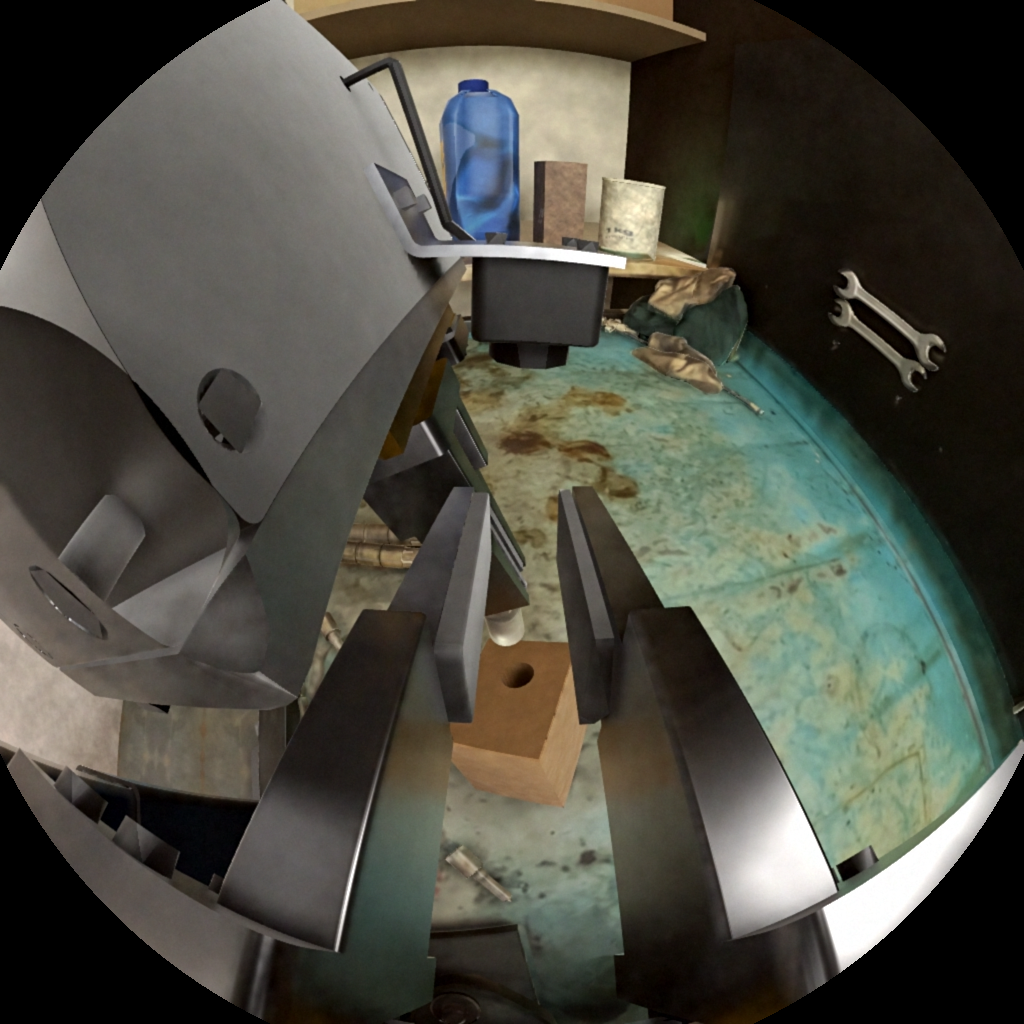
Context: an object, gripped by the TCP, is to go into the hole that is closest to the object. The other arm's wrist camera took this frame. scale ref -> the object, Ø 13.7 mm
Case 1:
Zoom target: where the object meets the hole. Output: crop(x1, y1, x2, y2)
crop(460, 560, 590, 690)
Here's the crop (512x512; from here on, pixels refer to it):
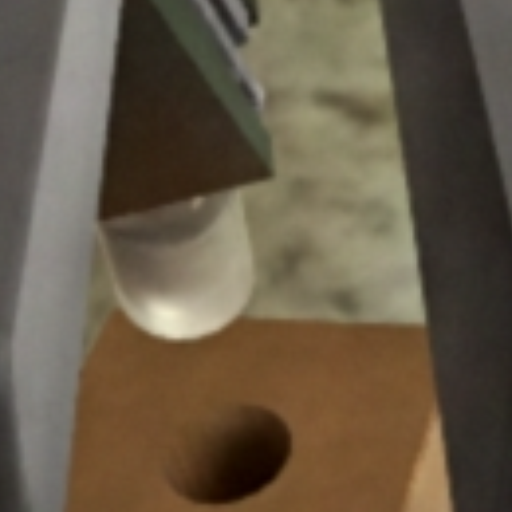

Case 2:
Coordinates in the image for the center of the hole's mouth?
(226, 453)

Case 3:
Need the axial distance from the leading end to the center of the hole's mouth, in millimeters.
25 mm

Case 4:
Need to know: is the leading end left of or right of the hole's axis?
Right

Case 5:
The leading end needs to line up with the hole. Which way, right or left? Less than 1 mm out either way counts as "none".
Left

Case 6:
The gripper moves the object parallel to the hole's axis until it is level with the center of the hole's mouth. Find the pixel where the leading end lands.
(248, 438)

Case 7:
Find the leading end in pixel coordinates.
(185, 280)

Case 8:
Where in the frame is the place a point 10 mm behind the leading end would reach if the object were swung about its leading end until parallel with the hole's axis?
(157, 207)

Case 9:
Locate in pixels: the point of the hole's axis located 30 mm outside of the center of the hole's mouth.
(147, 262)

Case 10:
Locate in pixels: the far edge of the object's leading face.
(165, 227)

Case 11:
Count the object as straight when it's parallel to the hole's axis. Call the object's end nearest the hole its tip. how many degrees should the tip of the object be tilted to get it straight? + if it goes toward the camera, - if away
+17.9°

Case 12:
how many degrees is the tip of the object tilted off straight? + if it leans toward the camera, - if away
-17.9°

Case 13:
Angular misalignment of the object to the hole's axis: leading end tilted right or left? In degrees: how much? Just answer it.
Left, 3.4°

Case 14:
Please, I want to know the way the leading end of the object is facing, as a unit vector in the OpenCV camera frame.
[0.12, 0.74, 0.66]

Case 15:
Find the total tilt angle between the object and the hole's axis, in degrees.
18.2°
